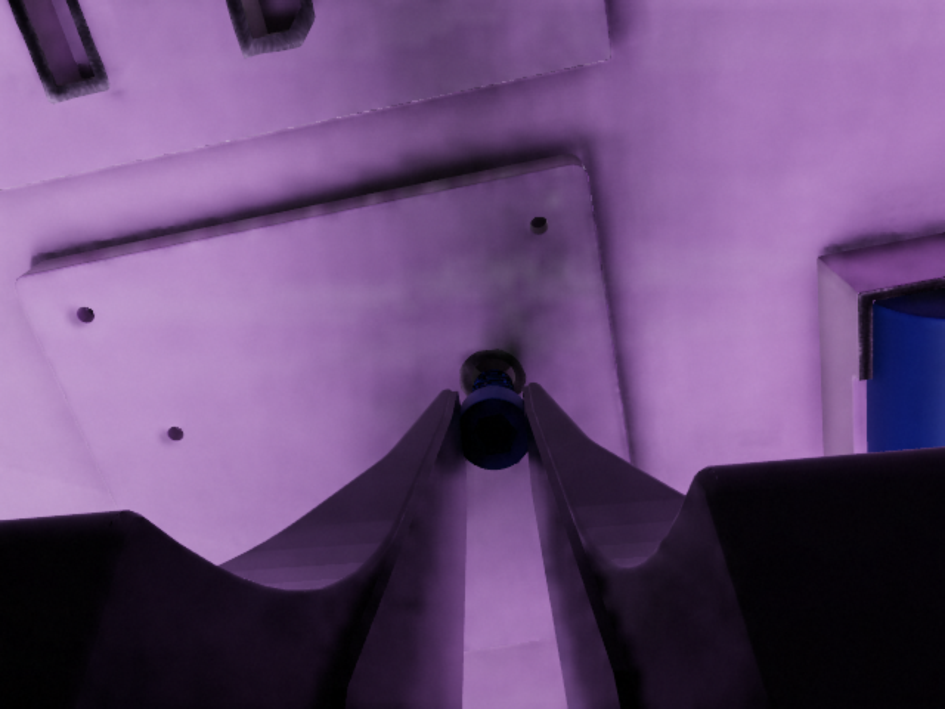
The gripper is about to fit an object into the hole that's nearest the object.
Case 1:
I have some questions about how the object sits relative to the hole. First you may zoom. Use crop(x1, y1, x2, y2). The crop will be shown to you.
crop(410, 350, 590, 530)
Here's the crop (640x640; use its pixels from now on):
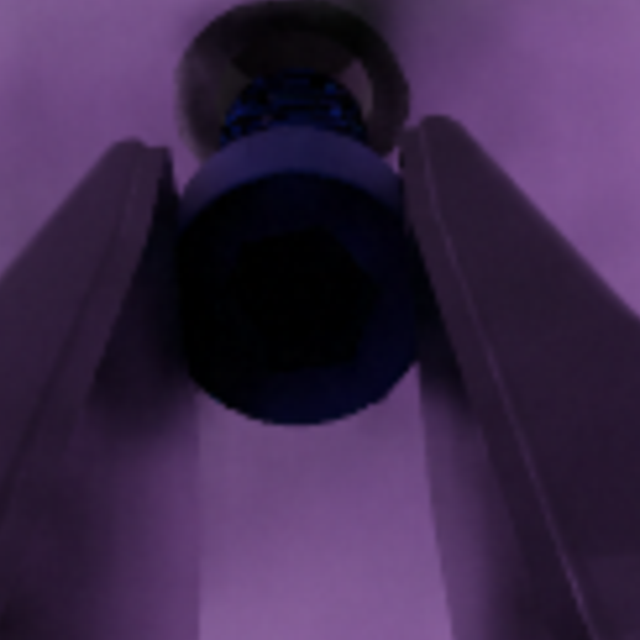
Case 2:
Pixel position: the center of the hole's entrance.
(294, 100)
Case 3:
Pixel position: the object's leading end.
(294, 136)
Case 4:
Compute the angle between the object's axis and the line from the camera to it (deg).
16°
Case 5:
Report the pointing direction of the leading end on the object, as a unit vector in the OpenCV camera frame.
[0.02, -0.23, 0.97]
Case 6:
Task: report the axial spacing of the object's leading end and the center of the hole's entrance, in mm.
4 mm
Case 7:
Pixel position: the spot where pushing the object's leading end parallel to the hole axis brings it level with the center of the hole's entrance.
(294, 105)
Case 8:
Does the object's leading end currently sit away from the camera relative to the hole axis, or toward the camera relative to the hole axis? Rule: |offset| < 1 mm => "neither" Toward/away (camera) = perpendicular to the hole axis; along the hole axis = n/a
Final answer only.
neither
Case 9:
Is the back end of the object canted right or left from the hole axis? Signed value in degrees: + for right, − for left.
0
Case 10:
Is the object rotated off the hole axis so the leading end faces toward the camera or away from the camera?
away
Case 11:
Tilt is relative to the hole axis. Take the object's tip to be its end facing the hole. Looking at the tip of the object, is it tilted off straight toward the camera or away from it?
Away
